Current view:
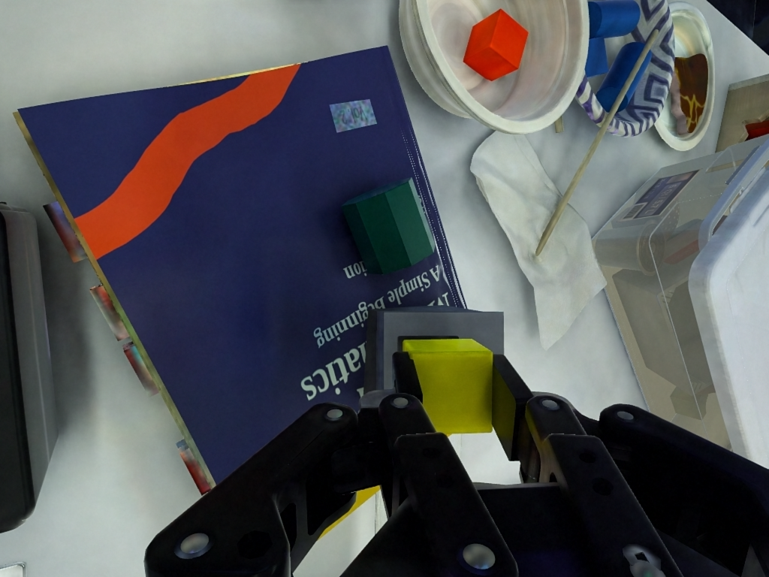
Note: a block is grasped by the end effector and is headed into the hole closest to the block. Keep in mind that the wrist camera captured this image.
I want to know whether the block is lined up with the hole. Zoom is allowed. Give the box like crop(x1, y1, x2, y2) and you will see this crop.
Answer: crop(380, 310, 520, 450)
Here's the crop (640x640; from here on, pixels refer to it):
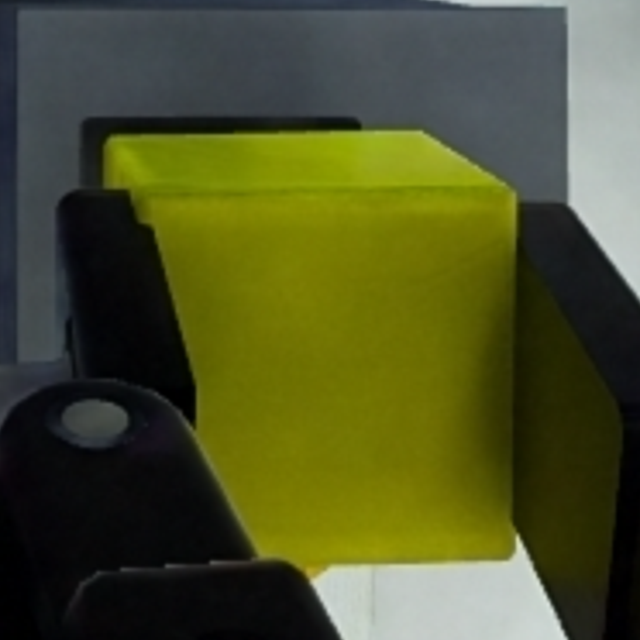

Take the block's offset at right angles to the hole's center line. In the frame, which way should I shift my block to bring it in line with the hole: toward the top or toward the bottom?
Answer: bottom

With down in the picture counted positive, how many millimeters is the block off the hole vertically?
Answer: -1 mm

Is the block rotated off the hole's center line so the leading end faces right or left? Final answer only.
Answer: right

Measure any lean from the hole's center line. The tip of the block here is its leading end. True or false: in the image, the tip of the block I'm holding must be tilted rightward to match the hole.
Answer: False

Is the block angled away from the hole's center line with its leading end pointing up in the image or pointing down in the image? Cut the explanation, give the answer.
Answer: up

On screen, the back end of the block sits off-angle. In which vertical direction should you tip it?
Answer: Up

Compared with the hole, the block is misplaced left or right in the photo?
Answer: Left

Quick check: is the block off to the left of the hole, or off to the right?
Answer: It's off to the left.

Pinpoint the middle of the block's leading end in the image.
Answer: (265,292)

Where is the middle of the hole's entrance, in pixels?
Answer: (222,260)

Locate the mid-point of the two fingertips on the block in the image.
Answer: (303,300)

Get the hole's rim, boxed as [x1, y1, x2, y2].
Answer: [80, 115, 362, 407]

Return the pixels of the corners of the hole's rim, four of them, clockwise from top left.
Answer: (80,116), (360,115), (362,401), (80,407)

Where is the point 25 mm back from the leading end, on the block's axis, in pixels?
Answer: (319,365)

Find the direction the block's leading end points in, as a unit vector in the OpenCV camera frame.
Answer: [-0.05, -0.04, 1.00]

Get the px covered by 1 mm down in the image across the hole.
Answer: 9.4

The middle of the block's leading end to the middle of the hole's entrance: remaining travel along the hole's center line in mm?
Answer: Can't tell exactly when looking along the axis: about 17 to 40 mm. A look from the side would settle it.

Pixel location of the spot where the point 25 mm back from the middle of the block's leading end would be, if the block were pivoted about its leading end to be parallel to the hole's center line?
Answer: (338,335)

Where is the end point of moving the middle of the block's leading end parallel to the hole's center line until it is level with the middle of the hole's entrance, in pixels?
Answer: (195,251)
